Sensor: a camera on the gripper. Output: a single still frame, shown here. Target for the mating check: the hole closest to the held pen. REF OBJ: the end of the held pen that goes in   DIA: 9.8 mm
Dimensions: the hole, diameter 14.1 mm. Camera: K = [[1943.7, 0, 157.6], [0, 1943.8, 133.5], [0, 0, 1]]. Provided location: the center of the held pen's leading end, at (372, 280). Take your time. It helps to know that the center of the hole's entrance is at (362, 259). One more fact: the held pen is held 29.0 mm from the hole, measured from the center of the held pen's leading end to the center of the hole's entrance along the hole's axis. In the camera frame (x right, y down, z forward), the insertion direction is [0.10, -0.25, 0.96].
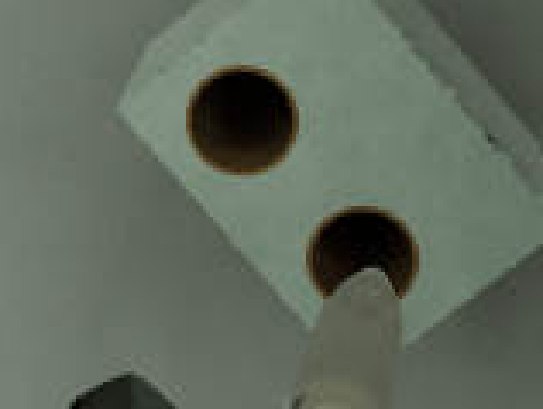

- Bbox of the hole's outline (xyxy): [311, 211, 413, 307]
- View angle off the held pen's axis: 15°
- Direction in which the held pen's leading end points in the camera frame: [0.17, -0.18, 0.97]
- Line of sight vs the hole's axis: 18°
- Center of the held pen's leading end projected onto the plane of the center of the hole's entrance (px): (371, 212)
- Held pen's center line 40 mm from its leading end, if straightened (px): (374, 405)
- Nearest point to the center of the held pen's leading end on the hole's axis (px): (362, 332)

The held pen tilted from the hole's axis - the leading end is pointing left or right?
Right

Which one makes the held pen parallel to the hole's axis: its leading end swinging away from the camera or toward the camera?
Toward

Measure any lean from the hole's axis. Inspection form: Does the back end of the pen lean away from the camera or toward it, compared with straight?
The back end leans 4° toward the camera.

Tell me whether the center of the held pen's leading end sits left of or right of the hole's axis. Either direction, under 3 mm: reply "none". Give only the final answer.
none

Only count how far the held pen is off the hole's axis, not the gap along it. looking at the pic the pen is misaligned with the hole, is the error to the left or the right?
to the right

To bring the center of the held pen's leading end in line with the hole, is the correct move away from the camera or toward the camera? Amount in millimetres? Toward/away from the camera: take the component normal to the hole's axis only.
Away, 6.9 mm

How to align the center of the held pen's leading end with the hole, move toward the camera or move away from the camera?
Away
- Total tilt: 6°
